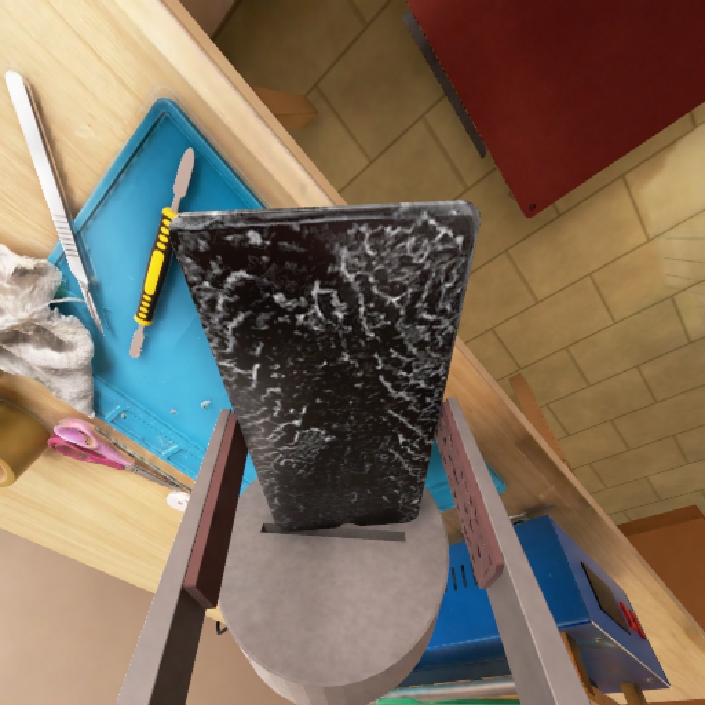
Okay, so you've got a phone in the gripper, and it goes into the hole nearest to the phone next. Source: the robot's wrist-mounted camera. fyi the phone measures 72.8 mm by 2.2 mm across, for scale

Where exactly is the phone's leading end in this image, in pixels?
[348, 525]
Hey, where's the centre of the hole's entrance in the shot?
[332, 532]
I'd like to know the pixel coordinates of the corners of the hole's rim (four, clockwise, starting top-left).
[263, 522], [405, 531], [406, 542], [260, 532]
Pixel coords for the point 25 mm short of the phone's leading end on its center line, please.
[346, 502]
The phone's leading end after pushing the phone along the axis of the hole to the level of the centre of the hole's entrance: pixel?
[348, 526]
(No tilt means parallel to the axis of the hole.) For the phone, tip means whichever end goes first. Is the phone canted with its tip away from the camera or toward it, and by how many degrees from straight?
Tip away from the camera, 5.1°
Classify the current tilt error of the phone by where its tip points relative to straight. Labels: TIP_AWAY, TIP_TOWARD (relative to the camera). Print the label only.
TIP_AWAY
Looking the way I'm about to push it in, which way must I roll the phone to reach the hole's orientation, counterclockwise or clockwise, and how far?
Clockwise, 8.3°.
